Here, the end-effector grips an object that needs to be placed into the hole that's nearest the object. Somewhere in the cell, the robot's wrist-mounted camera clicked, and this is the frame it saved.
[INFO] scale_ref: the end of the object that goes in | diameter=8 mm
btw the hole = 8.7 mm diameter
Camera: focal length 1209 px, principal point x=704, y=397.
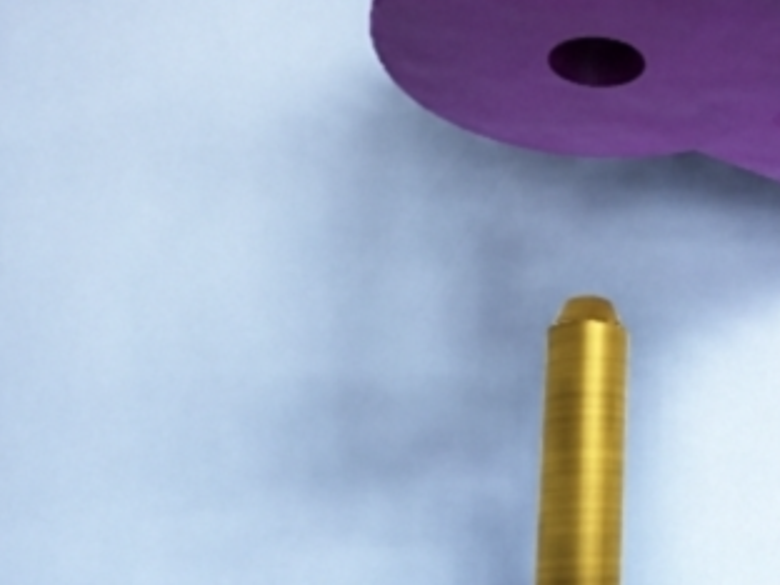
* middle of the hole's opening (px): x=596, y=62
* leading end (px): x=589, y=302
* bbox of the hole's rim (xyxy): [547, 36, 645, 87]
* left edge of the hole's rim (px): x=547, y=60
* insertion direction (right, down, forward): [0.00, -0.97, 0.25]
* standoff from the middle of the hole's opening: 17.2 mm
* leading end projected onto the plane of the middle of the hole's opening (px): x=594, y=141
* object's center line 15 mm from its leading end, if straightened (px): x=584, y=452

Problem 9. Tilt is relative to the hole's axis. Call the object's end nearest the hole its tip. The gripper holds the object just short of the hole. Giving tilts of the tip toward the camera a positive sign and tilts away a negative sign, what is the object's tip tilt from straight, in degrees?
-2°

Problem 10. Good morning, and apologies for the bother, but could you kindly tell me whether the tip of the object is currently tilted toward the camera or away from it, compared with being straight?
Away

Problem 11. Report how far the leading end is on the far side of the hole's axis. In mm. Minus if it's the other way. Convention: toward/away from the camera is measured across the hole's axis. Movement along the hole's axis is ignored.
+15.6

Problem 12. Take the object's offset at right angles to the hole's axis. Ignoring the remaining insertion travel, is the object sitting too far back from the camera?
Yes.
